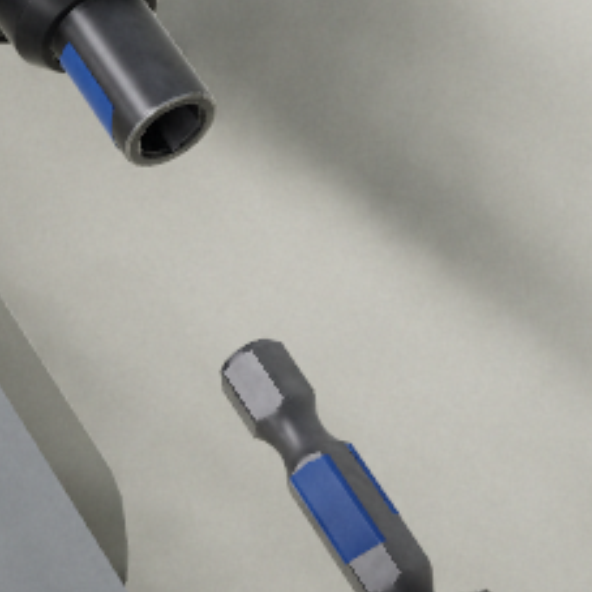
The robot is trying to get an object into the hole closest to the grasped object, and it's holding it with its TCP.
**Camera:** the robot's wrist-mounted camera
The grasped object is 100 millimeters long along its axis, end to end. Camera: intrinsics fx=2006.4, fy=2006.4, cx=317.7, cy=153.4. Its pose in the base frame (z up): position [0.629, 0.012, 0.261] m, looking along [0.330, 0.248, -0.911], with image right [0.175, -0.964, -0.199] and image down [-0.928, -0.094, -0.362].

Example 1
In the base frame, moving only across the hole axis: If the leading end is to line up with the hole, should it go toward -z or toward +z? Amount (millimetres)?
2 mm +z
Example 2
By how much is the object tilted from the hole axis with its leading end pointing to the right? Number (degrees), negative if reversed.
0
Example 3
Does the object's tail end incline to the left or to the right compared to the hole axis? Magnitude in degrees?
0°
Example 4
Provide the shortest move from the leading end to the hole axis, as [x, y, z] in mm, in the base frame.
[4.4, -4.5, 2.0]
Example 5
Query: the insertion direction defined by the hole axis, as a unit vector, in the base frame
[0.72, 0.69, -0.04]
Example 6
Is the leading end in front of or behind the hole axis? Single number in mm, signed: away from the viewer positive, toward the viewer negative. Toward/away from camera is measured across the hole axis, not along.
+2
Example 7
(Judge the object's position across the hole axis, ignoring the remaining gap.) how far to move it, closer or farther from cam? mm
closer, 2 mm
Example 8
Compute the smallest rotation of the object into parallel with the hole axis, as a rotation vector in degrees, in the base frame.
[-1, 1, 0]
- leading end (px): (245, 356)
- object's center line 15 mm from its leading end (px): (333, 487)
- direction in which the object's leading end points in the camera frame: [-0.53, -0.73, 0.43]
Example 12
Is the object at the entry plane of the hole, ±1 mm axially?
no
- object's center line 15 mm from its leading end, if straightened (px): (332, 487)
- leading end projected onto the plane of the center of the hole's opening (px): (125, 176)
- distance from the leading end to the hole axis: 7 mm
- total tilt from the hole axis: 1°
